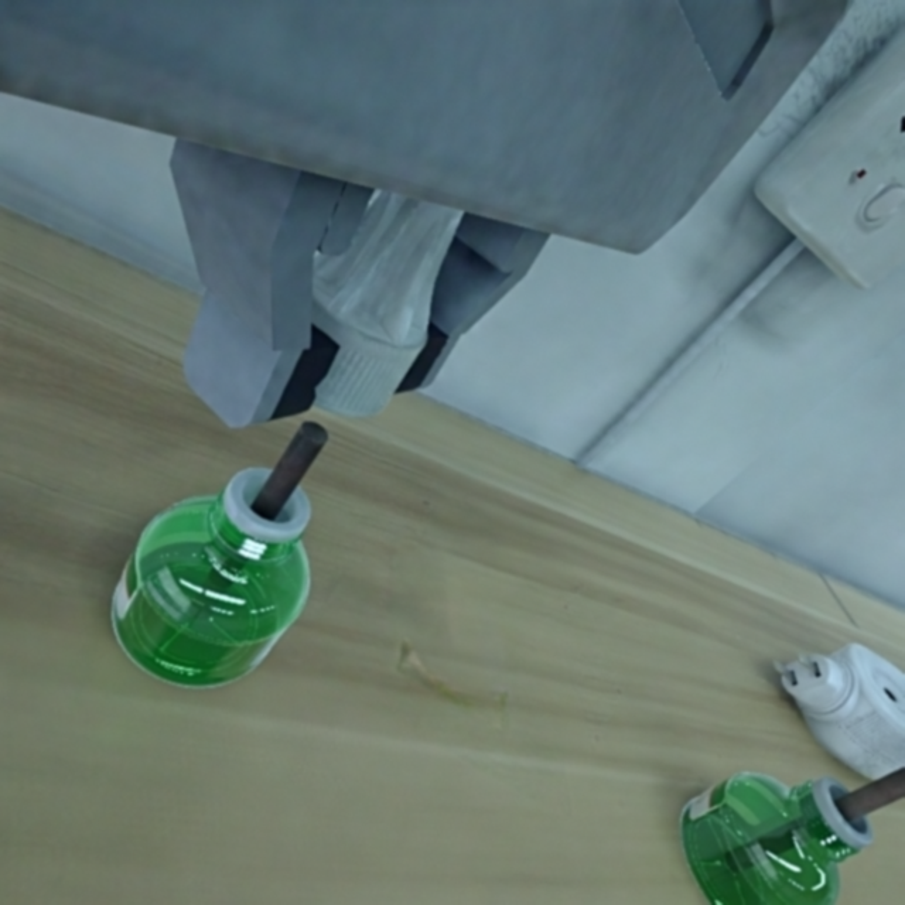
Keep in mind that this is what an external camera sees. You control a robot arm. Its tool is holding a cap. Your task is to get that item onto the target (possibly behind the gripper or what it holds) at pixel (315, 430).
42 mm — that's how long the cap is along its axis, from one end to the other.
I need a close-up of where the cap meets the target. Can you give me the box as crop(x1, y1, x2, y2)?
crop(150, 220, 440, 510)
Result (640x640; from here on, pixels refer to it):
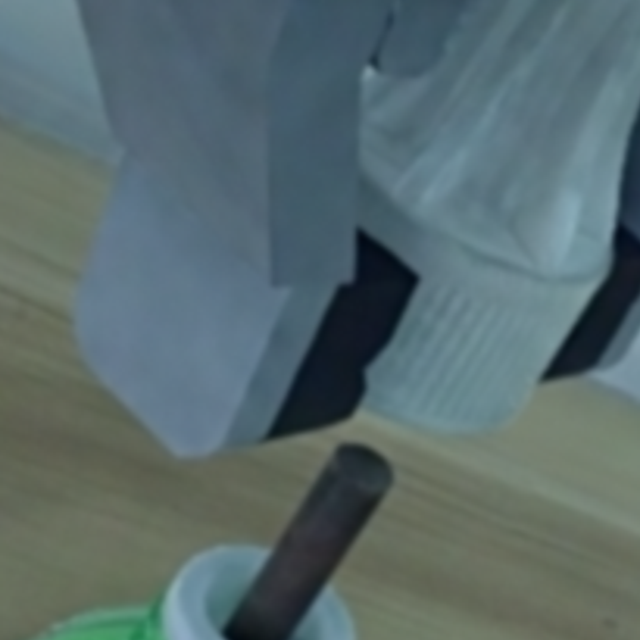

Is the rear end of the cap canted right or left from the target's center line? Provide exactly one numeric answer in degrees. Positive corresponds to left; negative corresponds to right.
+1

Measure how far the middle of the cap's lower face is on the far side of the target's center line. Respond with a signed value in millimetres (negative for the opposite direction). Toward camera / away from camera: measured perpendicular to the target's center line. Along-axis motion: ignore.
-5.5

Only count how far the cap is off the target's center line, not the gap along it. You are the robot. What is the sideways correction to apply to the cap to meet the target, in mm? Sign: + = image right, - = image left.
+5.2 mm

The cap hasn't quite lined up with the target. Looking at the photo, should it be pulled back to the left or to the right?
It should be pulled back to the right.

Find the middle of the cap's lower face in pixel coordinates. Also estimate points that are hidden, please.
[385, 327]

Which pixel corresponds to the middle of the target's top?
[365, 464]

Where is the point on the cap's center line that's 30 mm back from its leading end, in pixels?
[550, 49]

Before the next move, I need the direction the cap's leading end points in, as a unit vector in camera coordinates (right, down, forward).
[-0.55, 0.68, 0.49]

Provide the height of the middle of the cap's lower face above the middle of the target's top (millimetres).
18.0 mm

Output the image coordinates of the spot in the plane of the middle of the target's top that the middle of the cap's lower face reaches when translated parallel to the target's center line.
[302, 463]

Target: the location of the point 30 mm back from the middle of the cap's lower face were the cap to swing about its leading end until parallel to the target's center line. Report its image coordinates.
[553, 52]
